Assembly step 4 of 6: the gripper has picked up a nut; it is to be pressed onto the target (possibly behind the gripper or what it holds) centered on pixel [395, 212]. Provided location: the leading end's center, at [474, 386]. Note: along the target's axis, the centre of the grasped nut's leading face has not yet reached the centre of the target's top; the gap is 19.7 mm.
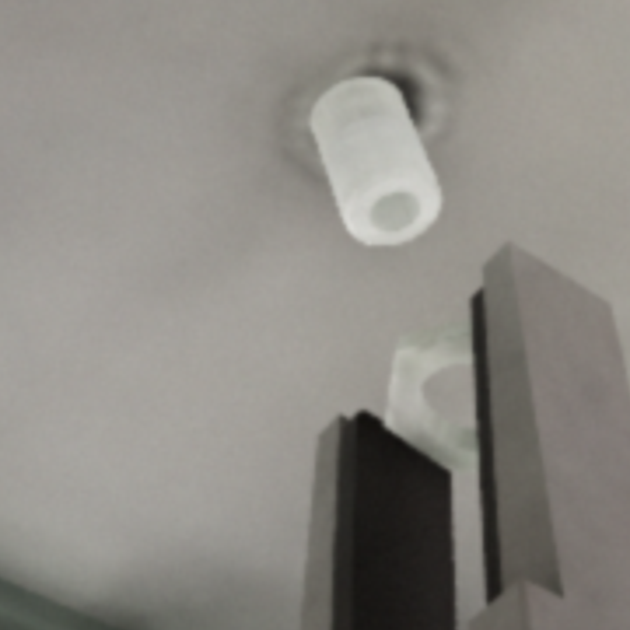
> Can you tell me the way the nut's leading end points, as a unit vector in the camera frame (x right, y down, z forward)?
[0.07, -0.63, 0.78]
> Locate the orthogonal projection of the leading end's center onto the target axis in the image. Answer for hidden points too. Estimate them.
[444, 342]
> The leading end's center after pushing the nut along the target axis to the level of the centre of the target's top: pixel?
[424, 257]
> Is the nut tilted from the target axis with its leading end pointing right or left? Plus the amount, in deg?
Right, 18°
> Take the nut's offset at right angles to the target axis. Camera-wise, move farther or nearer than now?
Nearer
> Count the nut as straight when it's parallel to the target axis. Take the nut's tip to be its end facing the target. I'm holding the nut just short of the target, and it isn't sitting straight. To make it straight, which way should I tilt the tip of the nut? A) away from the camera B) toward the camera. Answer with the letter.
B
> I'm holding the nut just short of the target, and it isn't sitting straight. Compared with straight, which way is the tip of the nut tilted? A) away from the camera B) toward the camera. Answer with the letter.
A
